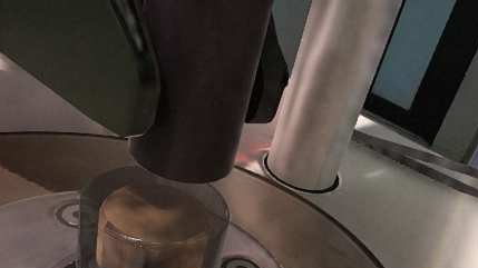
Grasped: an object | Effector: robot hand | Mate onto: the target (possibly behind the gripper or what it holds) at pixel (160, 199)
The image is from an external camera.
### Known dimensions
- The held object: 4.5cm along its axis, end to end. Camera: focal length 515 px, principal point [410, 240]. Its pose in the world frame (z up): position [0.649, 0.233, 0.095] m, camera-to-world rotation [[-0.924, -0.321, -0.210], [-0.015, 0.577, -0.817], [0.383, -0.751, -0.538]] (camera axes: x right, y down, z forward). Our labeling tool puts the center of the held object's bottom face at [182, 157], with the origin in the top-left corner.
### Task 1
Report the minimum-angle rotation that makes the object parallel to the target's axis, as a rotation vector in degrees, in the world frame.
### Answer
[0, 0, 0]
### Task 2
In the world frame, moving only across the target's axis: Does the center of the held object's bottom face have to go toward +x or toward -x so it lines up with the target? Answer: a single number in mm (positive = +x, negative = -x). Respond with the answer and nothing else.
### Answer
1
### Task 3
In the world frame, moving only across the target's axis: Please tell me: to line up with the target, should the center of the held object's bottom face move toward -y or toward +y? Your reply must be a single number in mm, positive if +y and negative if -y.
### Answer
7
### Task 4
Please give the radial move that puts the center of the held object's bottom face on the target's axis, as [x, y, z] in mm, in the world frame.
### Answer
[0.6, 6.8, 0.0]
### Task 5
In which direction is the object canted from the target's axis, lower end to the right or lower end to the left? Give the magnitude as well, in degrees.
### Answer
0 degrees
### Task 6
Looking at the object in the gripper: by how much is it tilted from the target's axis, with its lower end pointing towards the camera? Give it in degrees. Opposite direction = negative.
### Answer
0
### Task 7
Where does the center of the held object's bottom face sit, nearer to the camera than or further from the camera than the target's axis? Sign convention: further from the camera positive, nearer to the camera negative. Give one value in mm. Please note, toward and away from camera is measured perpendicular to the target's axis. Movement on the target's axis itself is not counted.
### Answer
6
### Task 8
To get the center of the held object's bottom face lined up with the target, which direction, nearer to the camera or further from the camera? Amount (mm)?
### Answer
6 mm nearer
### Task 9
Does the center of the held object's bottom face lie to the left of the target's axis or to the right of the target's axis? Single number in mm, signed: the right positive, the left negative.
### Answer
2
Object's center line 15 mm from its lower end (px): [195, 83]
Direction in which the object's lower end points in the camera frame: [-0.39, 0.75, 0.54]
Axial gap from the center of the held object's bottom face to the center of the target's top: 6 mm
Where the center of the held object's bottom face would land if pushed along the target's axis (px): [178, 182]
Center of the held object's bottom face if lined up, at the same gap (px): [164, 173]
